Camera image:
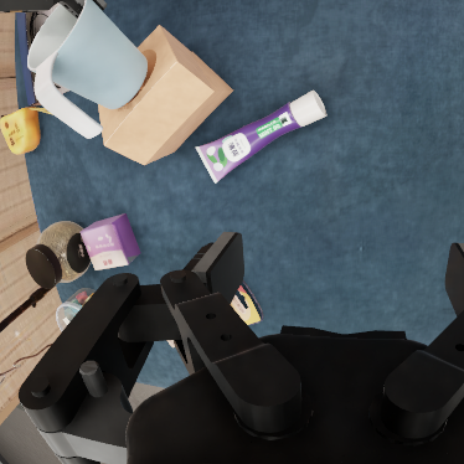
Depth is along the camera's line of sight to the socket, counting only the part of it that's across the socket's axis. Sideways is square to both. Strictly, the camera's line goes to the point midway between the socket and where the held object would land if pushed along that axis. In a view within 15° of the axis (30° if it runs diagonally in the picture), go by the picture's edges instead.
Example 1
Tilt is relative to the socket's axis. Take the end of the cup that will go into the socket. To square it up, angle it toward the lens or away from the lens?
Toward the lens
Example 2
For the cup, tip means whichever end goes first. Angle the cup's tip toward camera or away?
toward
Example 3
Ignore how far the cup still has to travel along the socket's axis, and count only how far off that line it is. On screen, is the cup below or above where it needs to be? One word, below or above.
below
